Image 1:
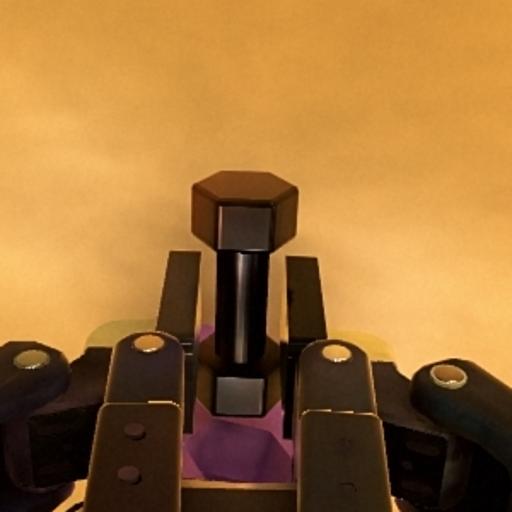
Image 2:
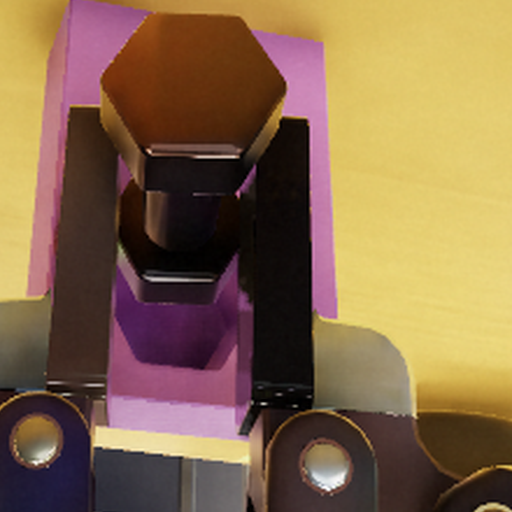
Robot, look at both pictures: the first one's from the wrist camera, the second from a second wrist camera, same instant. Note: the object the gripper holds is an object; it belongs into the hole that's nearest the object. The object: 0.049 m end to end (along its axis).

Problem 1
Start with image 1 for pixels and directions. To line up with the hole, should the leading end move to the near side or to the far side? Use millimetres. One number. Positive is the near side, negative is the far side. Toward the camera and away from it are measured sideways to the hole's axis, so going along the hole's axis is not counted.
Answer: +1
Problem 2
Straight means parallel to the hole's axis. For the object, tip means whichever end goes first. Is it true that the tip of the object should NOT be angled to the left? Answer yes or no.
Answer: no
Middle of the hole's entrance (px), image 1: (242, 457)
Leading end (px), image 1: (238, 397)
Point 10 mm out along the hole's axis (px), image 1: (255, 422)
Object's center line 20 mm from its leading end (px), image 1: (241, 315)
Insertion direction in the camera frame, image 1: [-0.28, 0.87, 0.41]
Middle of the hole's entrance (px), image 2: (180, 293)
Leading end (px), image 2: (176, 249)
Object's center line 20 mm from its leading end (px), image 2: (182, 192)
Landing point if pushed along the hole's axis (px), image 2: (152, 277)
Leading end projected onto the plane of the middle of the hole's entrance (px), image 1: (221, 446)
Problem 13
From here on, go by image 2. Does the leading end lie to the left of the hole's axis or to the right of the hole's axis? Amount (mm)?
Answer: 5 mm left
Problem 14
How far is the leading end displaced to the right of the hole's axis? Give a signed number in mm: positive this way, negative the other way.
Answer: -5
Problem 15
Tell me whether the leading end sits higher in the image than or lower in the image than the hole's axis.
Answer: Higher
